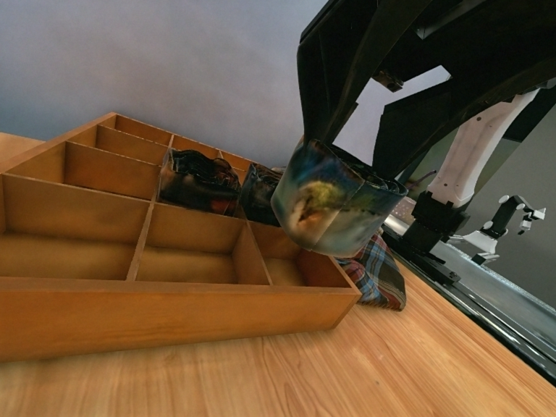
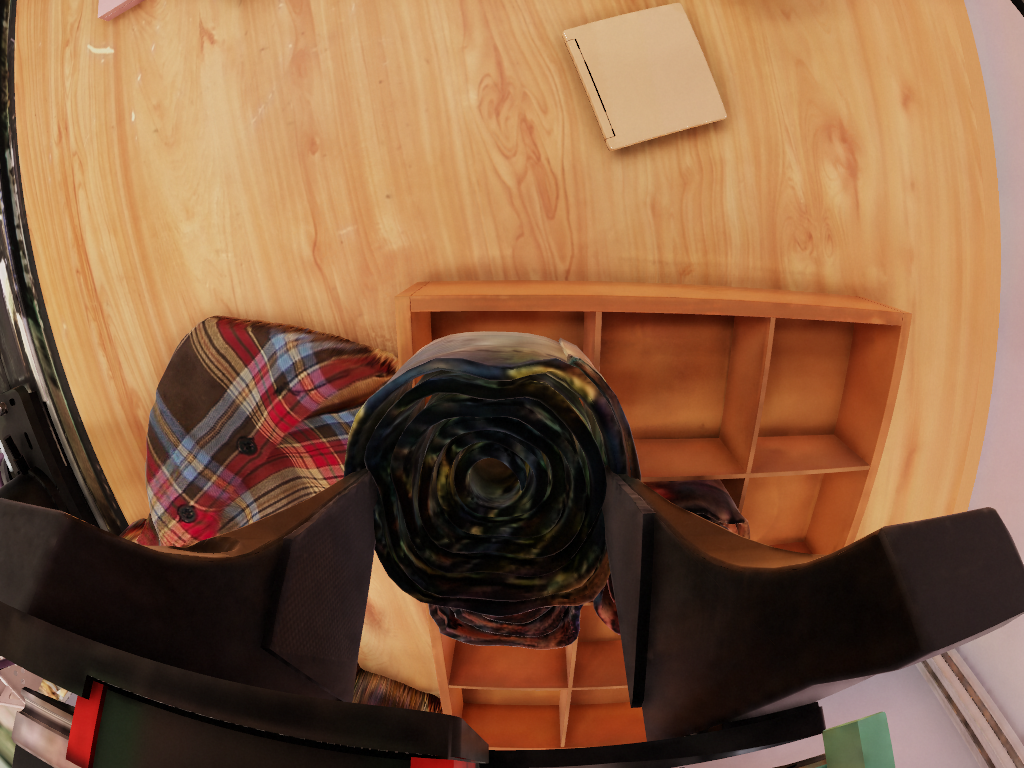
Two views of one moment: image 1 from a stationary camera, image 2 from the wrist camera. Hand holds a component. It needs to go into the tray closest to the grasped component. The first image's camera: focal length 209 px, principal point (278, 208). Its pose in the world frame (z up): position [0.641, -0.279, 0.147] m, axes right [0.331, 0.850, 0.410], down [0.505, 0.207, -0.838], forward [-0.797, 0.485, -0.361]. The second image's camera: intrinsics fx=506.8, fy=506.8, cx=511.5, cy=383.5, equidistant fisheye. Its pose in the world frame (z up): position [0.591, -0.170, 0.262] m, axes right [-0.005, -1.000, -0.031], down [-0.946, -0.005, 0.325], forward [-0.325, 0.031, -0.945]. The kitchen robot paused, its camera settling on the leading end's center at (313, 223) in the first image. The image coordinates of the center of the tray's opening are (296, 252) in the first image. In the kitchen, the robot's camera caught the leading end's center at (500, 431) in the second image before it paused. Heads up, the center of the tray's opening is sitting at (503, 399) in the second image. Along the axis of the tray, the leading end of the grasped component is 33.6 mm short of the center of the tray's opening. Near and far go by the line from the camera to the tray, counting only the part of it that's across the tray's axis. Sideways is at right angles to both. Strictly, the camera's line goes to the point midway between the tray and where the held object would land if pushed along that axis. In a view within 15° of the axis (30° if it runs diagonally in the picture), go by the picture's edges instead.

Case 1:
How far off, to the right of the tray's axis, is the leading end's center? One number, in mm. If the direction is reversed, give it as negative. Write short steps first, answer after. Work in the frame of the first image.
Leading end at (313, 223), tray at (296, 252)
Gap along the axis ≈ 33.6 mm
Pushed straight in, it lands at (296, 252)
Its miss has a component of 0.7 px to the left
Scale that way ≈ 1.07 px/mm
Offset = 0.7 / 1.07 = 0.7 mm
So: -0.7

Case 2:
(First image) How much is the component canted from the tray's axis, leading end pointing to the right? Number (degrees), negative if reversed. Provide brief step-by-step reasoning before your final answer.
Leading end at (313, 223)
50 mm back along its center line: (344, 175)
If it were straight, that would be at (342, 173)
The difference has a component of 3.2 px to the right
At about 1.28 px/mm, that's 3.2 / 1.28 = 2.5 mm
Its rear end leans asin(2.5 / 50) = 3° that way, so its leading end points to the left
So: -3

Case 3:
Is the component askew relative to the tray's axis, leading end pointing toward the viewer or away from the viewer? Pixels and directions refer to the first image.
Away
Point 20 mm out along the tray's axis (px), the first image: (306, 236)
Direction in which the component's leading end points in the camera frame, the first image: [-0.42, 0.79, 0.44]
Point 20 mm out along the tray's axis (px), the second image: (501, 416)
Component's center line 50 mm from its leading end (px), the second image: (494, 486)
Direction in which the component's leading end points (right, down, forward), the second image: [0.02, -0.24, 0.97]
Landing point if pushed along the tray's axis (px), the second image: (504, 400)
